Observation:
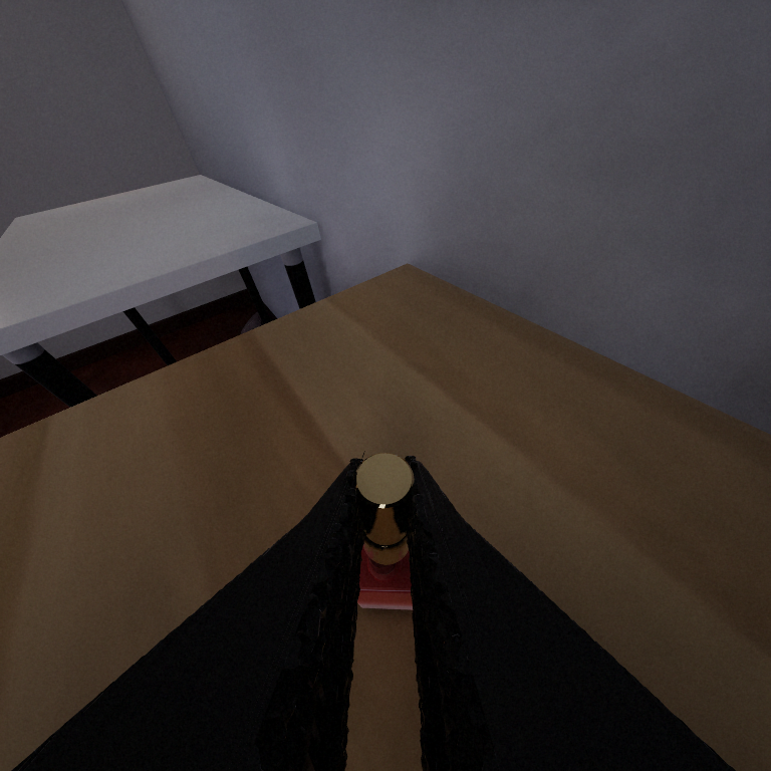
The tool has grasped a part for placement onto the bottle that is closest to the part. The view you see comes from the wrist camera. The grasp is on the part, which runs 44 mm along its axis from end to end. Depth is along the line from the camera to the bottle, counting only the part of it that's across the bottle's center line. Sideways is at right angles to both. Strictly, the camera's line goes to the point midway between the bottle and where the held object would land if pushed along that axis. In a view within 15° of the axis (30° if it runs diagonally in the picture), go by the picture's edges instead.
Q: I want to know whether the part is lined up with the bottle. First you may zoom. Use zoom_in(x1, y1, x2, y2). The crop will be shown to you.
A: zoom_in(320, 490, 440, 610)
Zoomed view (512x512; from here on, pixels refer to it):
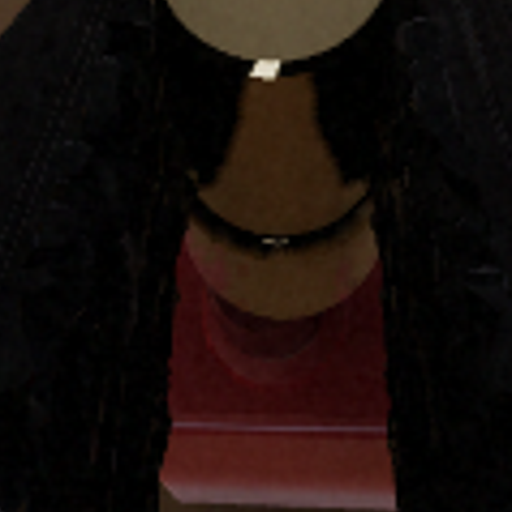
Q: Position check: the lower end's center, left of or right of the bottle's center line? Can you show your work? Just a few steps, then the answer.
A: Lower end at [284, 202], bottle at [262, 271]
Gap along the axis ≈ 18.7 mm
Pushed straight on, it lands at [305, 271]
Its miss has a component of 40.9 px right
Scale that way ≈ 10.98 px/mm
Offset = 40.9 / 10.98 = 3.7 mm
So: Right
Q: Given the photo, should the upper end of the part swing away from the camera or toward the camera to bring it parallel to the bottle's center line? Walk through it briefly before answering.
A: If it were straight, the part would be seen about 19° from end-on
It's seen about 18° from end-on
Its upper end leans 19 - 18 = 1° toward the camera, so its lower end points away from the camera
So: Away
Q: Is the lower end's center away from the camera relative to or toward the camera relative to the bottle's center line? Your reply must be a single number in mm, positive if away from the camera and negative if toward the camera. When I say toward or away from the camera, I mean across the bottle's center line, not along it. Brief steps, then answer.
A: Lower end at [284, 202], bottle at [262, 271]
Gap along the axis ≈ 18.7 mm
Pushed straight on, it lands at [305, 271]
Its miss has a component of 17.5 px toward the camera
Scale that way ≈ 11.54 px/mm
Offset = 17.5 / 11.54 = 1.5 mm
So: -1.5
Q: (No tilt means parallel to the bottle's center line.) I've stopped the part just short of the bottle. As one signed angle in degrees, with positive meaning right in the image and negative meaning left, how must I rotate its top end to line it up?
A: -5°
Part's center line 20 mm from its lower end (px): [280, 106]
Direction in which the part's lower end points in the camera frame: [0.02, 0.70, 0.71]
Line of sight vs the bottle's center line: 17°
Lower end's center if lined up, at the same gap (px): [236, 202]
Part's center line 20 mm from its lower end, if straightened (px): [255, 106]
